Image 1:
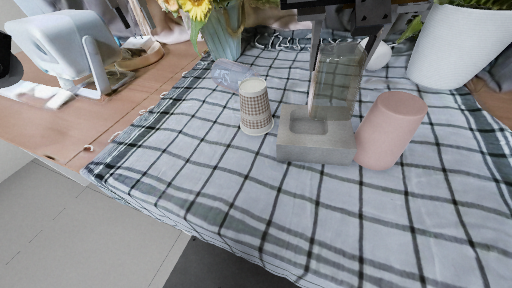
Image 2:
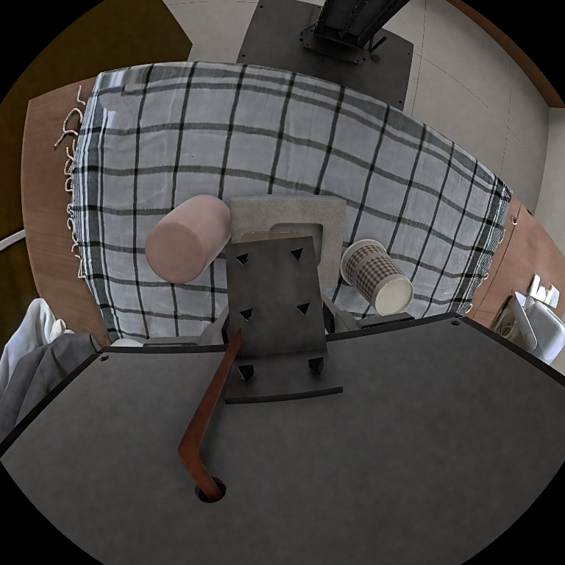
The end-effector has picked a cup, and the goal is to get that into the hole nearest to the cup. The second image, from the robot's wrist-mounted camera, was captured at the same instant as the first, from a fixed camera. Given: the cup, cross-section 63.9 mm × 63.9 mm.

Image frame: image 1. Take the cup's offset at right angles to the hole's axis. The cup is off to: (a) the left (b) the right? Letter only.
b
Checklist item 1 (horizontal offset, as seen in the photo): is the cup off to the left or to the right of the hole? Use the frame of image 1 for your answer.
Right
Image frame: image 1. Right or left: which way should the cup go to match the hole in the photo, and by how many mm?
Left, 27.8 mm
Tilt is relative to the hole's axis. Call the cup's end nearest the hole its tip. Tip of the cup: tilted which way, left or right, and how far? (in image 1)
2° to the right
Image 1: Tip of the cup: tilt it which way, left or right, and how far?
2° to the left
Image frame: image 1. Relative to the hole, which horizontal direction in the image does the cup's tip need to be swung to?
Left
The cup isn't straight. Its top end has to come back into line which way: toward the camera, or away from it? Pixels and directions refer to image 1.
toward
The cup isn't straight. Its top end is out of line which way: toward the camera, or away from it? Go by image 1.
away
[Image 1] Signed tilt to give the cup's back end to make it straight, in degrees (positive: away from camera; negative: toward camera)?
-5°
